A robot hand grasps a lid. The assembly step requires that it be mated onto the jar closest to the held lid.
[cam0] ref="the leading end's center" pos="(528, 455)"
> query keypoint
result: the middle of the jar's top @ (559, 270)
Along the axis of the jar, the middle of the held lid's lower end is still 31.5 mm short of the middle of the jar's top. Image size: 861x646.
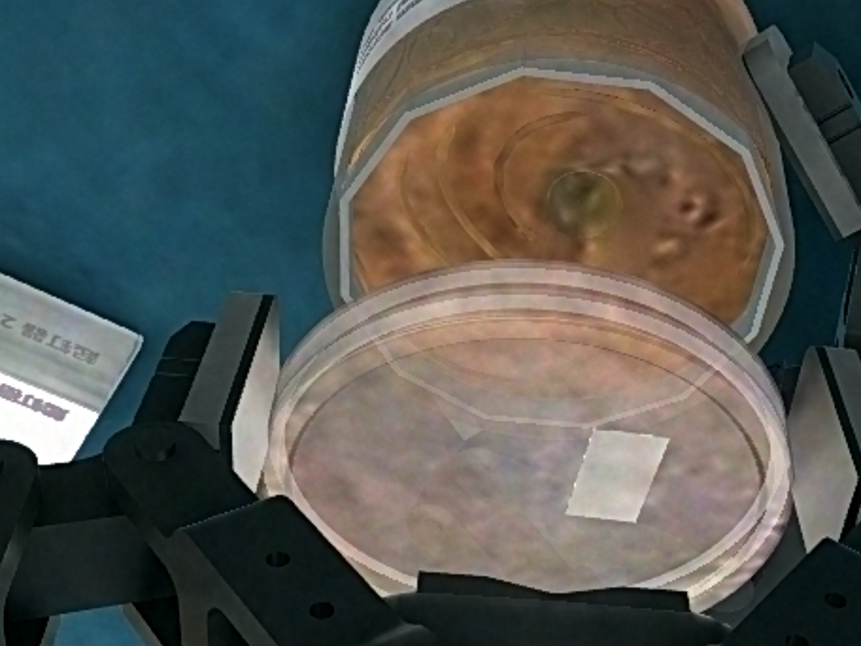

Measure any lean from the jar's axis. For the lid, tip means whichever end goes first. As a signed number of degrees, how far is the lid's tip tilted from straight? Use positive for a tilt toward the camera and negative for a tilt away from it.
+4°
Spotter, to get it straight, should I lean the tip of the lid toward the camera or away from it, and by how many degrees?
Away from the camera, 4°
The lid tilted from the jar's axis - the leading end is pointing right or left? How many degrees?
Right, 1°
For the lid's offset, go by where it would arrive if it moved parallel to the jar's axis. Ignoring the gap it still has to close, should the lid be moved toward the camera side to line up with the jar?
Yes
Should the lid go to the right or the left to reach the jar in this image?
The right
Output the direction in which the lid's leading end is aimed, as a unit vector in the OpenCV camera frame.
[0.00, -0.76, 0.66]
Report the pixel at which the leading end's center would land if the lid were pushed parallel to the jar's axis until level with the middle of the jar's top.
(532, 334)
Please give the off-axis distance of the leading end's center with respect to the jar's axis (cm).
1.6 cm
